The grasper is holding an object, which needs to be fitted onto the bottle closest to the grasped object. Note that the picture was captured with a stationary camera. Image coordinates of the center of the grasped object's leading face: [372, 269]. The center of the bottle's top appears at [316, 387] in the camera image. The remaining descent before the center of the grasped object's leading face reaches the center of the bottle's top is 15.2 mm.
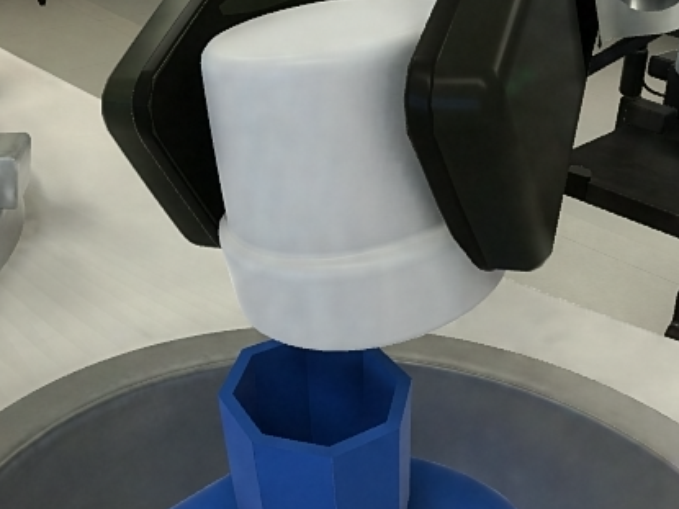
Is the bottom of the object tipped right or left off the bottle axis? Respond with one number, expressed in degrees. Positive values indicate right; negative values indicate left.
13

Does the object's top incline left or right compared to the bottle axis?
Left

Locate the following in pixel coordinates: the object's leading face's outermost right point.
[507, 246]

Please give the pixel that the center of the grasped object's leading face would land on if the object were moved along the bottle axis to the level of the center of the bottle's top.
[369, 395]

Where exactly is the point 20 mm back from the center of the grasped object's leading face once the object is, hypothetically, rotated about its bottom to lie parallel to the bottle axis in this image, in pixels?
[385, 57]

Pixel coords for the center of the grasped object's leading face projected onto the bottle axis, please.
[313, 260]
